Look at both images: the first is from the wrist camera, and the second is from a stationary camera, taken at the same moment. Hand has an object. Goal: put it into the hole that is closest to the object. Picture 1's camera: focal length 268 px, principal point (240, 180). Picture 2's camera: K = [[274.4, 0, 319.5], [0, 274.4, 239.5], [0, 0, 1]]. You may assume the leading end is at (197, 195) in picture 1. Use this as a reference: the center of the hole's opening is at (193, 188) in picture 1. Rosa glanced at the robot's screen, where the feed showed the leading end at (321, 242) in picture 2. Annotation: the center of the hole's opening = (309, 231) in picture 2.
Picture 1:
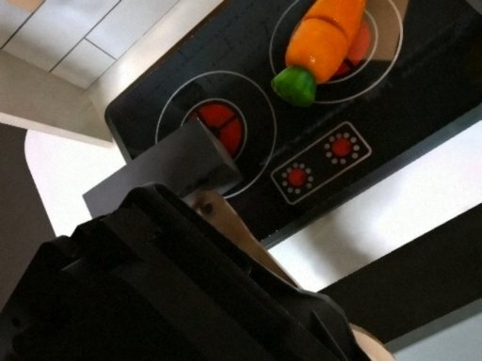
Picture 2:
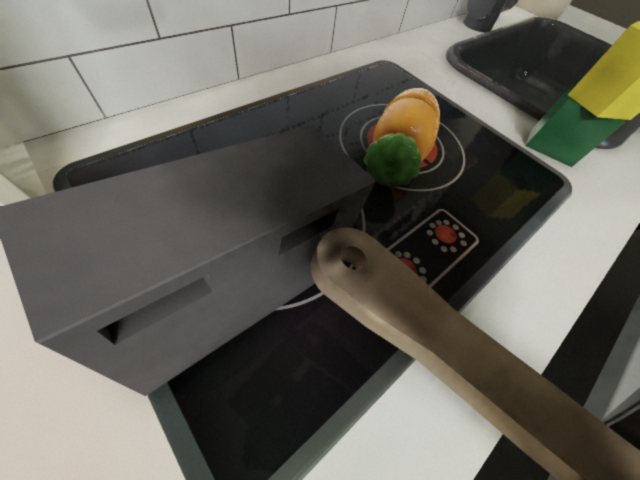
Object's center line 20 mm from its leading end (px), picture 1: (219, 220)
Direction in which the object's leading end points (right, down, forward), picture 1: [-0.68, -0.70, 0.22]
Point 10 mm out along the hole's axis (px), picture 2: (331, 255)
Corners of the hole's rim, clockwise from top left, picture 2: (281, 237), (339, 207), (332, 226), (278, 255)
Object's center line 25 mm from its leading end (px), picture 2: (391, 299)
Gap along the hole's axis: 5.1 mm
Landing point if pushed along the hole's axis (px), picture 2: (310, 230)
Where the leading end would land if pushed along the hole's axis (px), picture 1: (192, 188)
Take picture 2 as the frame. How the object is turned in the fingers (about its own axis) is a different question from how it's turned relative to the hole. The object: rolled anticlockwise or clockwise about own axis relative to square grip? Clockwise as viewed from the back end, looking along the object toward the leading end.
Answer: Clockwise
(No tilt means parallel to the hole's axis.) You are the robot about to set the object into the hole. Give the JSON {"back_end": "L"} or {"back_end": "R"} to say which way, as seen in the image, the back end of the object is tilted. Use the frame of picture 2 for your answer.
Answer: {"back_end": "R"}
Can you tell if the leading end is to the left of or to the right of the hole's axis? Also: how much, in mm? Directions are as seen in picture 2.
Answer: 0.4 mm right
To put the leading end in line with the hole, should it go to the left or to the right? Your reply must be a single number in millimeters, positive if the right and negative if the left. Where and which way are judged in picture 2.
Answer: -0.4
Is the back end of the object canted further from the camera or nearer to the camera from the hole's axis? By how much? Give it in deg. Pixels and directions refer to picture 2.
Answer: 8° further
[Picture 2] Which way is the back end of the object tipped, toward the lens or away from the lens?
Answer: Away from the lens
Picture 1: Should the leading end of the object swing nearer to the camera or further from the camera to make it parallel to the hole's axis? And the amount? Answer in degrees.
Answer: 1° nearer
